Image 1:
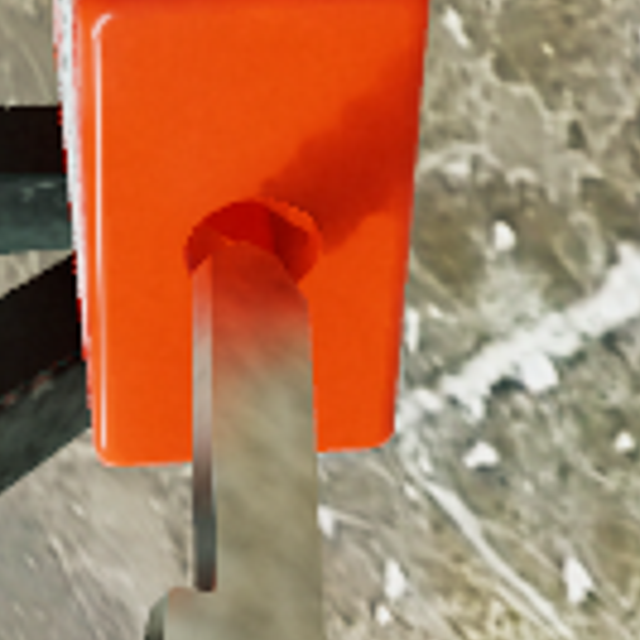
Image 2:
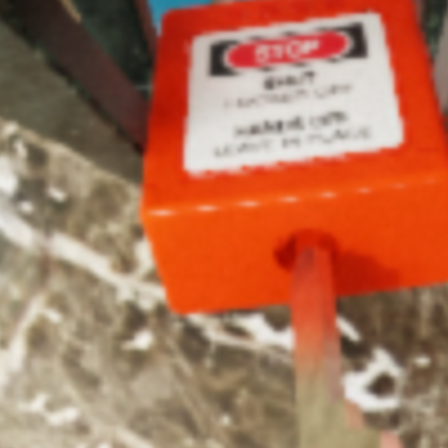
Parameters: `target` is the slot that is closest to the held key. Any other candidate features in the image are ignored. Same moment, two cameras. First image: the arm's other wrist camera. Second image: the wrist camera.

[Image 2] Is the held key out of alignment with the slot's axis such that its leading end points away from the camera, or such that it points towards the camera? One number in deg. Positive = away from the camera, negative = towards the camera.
6

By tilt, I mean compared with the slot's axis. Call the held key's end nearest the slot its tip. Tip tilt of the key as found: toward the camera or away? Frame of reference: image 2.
As found, the tip is tilted 6° away from the camera.

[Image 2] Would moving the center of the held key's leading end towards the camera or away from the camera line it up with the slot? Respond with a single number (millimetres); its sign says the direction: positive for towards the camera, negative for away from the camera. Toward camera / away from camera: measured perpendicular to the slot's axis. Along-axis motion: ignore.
-0.2

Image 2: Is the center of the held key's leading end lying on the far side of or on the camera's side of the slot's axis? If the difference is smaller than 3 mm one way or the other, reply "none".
none

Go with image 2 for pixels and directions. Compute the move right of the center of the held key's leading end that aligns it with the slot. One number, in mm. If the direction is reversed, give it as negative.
-0.1

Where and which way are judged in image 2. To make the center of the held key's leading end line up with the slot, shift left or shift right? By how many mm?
Left, 0.1 mm
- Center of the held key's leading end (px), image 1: (250, 256)
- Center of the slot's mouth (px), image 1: (252, 250)
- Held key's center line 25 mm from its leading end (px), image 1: (257, 571)
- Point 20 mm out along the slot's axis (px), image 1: (294, 495)
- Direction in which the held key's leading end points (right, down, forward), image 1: [-0.01, -0.68, 0.73]
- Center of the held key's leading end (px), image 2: (307, 255)
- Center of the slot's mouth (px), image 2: (306, 252)
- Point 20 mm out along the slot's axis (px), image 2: (316, 377)
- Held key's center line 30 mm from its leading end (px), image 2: (324, 437)
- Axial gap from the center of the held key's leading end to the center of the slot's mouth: 0.7 mm
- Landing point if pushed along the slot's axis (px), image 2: (307, 251)
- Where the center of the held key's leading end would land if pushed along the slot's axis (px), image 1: (249, 249)
